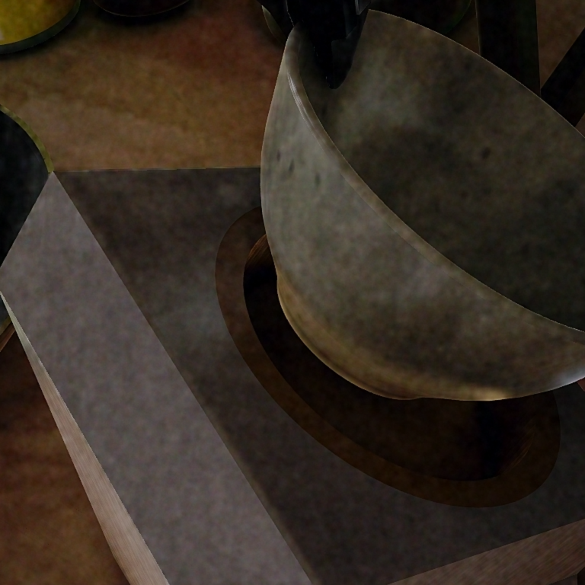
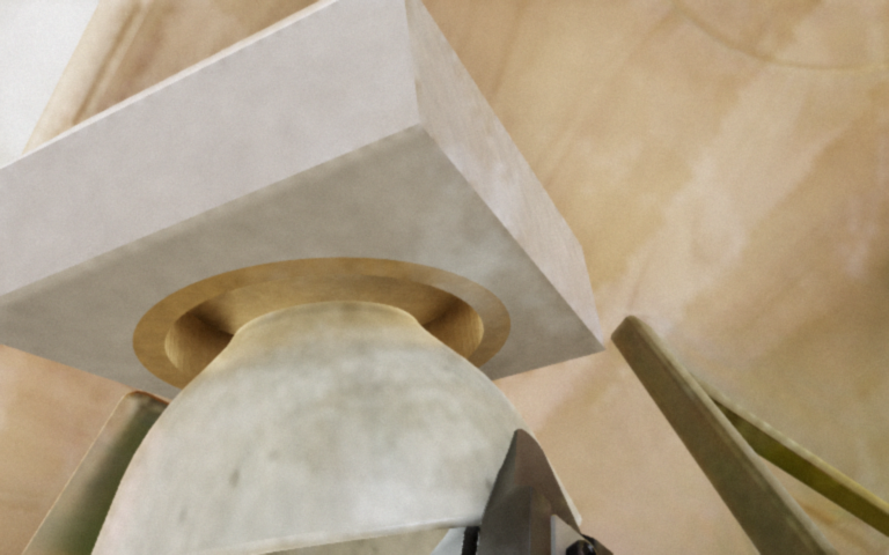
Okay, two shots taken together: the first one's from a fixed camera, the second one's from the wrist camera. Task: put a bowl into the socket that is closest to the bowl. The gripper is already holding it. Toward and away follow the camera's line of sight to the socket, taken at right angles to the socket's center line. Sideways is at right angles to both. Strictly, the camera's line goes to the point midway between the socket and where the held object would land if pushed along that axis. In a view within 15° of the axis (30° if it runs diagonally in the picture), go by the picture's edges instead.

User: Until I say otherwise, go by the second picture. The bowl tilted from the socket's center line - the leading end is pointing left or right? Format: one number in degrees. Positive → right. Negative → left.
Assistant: -2
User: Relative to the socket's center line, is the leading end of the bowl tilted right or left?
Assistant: left
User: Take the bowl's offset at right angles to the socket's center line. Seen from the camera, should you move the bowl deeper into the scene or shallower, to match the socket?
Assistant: Deeper
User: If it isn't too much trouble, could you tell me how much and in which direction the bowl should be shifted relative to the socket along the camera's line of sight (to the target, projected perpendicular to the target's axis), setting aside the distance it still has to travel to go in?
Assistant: 11.5 mm away from the camera
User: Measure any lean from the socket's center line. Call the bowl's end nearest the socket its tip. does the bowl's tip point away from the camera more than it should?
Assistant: no
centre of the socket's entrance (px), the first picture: (394, 342)
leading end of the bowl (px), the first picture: (359, 324)
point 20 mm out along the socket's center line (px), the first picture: (436, 290)
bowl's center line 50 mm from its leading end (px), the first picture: (476, 184)
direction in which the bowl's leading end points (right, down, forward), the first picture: [-0.53, 0.67, 0.52]
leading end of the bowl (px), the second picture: (327, 338)
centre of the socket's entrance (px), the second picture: (330, 348)
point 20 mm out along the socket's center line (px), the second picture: (332, 417)
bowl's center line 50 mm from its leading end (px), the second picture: (342, 533)
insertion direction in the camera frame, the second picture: [-0.11, -0.88, 0.47]
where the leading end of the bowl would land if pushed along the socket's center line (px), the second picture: (327, 332)
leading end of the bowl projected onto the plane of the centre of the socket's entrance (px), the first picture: (355, 329)
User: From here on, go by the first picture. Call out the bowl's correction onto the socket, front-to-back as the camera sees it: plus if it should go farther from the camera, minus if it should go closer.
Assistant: +6.2 mm
